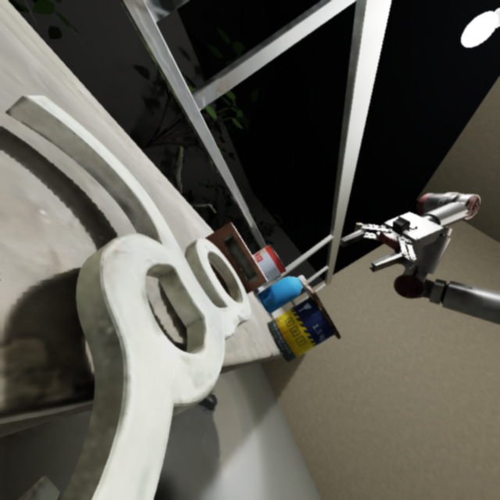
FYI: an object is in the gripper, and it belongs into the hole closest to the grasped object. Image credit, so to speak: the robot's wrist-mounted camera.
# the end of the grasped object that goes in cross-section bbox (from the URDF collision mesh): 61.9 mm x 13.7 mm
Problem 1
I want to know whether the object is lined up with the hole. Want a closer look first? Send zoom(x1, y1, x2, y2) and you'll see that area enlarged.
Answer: zoom(20, 140, 310, 430)
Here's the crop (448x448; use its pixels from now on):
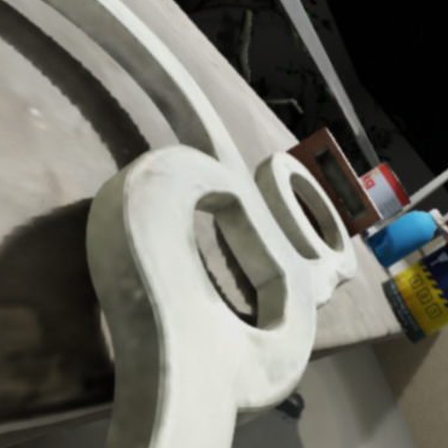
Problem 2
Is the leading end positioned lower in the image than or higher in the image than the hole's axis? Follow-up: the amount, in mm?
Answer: 16.7 mm lower
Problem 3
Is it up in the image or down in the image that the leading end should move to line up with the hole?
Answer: Up
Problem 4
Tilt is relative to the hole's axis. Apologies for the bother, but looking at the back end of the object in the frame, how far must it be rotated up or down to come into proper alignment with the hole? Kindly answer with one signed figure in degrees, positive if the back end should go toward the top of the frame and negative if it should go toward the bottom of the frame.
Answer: +10°
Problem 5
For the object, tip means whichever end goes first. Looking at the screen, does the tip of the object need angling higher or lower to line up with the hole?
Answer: Lower
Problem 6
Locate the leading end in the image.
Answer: (322, 201)
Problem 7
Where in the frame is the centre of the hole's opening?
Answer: (339, 182)
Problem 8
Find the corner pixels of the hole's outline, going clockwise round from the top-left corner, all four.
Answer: (314, 157), (328, 149), (365, 209), (350, 218)
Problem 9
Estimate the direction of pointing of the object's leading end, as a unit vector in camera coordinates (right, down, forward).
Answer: [0.11, -0.05, 0.99]
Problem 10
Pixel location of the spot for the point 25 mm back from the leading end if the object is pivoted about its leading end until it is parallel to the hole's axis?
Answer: (314, 201)
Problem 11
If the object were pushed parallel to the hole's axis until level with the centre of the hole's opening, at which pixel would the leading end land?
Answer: (324, 202)
